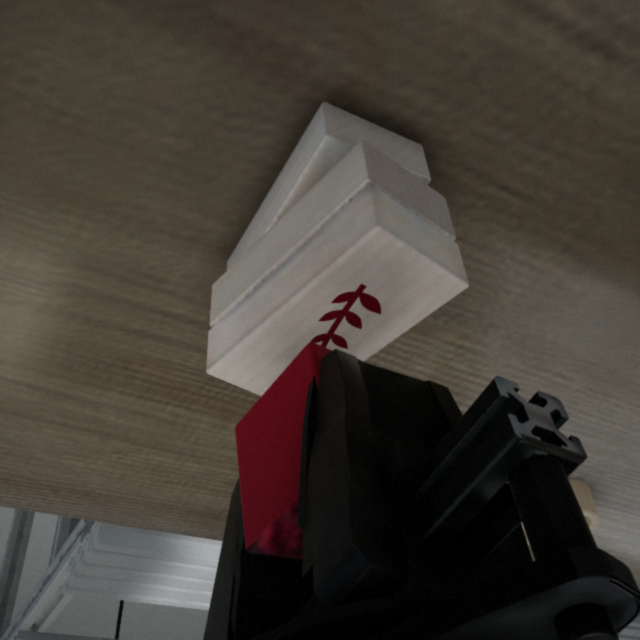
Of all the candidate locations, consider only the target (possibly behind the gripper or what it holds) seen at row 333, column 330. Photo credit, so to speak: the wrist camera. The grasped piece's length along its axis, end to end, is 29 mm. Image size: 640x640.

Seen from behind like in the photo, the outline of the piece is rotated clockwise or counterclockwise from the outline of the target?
counterclockwise

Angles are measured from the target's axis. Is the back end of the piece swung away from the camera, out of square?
No
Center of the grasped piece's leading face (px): (325, 408)
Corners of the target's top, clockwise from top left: (204, 374), (378, 225), (472, 287), (295, 412)
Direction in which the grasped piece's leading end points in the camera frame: [-0.15, -0.63, 0.76]
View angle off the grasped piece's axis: 48°
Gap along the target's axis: 20.3 mm
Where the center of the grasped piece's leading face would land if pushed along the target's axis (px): (319, 335)
